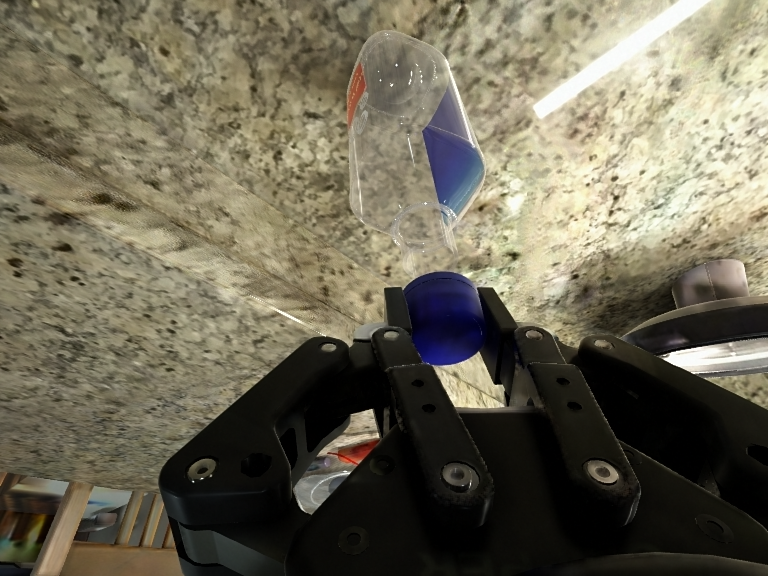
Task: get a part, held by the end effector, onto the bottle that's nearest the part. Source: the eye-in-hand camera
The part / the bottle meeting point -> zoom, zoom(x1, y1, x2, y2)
zoom(330, 140, 550, 360)
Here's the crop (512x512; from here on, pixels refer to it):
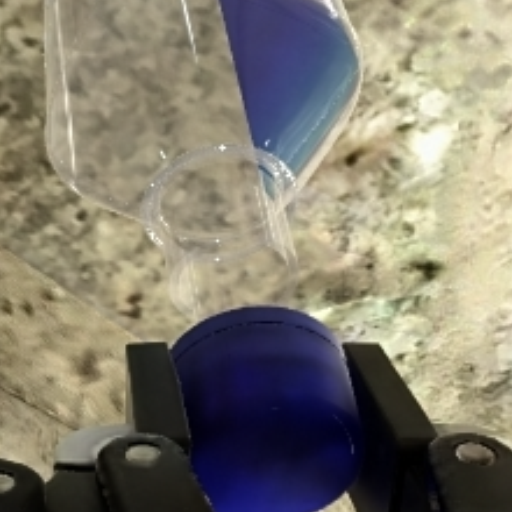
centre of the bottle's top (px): [233, 282]
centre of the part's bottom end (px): [252, 373]
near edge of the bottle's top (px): [225, 236]
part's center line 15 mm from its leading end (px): [263, 440]
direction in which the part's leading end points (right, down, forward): [-0.03, -0.69, 0.72]
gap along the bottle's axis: 26.2 mm
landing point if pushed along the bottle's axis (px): [231, 262]
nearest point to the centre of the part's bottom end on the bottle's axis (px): [254, 391]
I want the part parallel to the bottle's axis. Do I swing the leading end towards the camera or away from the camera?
towards
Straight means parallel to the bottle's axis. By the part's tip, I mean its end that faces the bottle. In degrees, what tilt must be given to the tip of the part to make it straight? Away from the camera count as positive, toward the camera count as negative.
-7.3°
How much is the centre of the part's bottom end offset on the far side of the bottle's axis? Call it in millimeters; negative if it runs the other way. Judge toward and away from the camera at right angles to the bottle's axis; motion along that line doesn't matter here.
-5.5
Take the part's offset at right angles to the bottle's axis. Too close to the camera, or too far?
Too close.
